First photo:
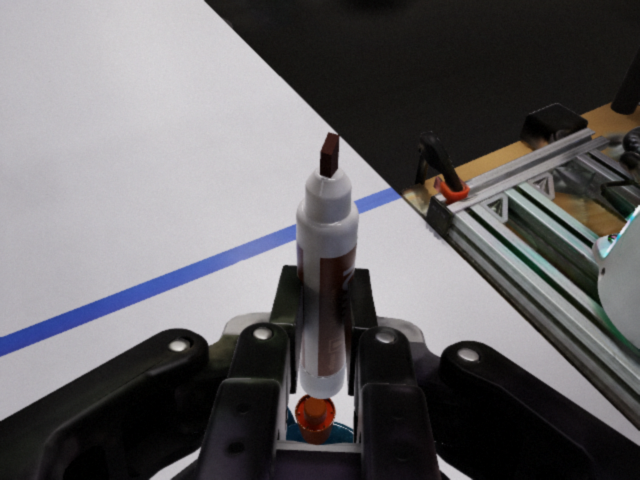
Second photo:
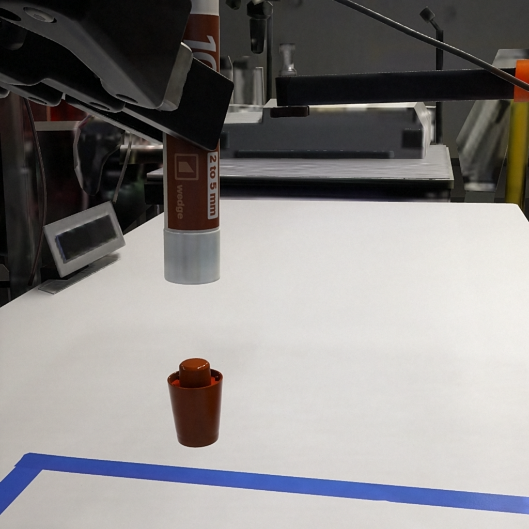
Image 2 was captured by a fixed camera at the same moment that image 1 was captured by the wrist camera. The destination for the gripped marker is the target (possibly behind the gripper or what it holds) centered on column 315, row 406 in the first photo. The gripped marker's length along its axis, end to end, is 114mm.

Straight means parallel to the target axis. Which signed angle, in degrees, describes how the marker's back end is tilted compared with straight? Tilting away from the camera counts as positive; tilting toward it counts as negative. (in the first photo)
+2°
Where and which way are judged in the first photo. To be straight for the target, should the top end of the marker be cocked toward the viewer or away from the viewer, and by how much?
Toward the viewer, 2°
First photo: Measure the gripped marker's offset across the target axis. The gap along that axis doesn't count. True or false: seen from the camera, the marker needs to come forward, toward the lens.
False
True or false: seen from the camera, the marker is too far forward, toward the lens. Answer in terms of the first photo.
True
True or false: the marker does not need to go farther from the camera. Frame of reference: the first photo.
False
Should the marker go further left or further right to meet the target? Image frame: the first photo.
left
